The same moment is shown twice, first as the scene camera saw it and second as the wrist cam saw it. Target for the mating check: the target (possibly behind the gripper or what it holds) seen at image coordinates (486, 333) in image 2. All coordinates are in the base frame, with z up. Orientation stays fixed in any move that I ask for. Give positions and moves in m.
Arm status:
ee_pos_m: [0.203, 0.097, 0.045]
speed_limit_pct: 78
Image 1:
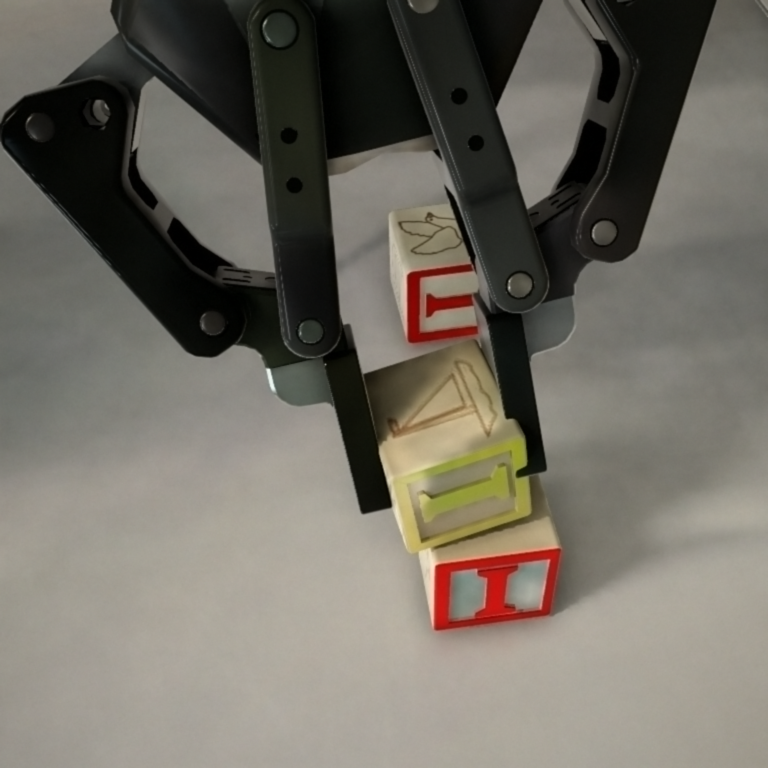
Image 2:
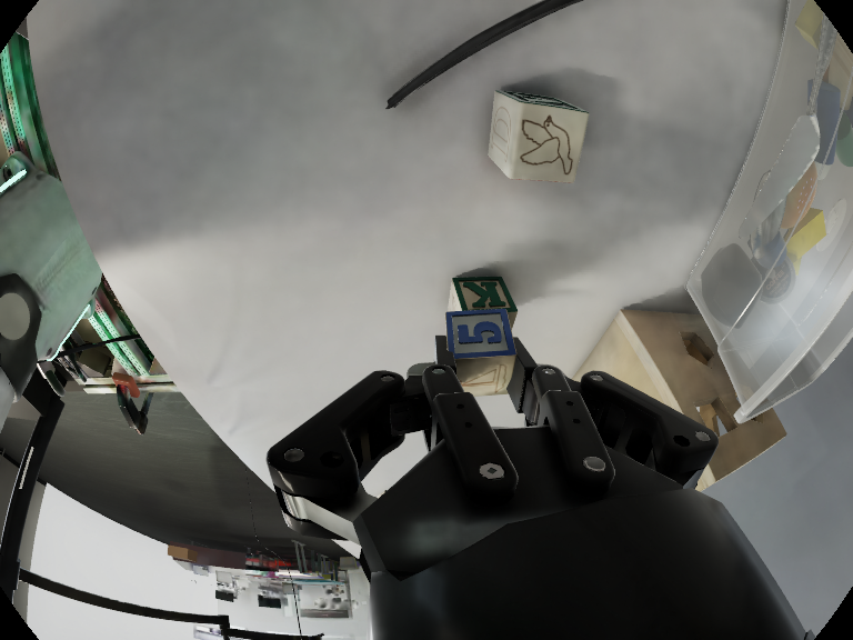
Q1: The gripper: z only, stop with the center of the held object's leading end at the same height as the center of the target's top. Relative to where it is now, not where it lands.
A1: [0.000, 0.000, -0.002]
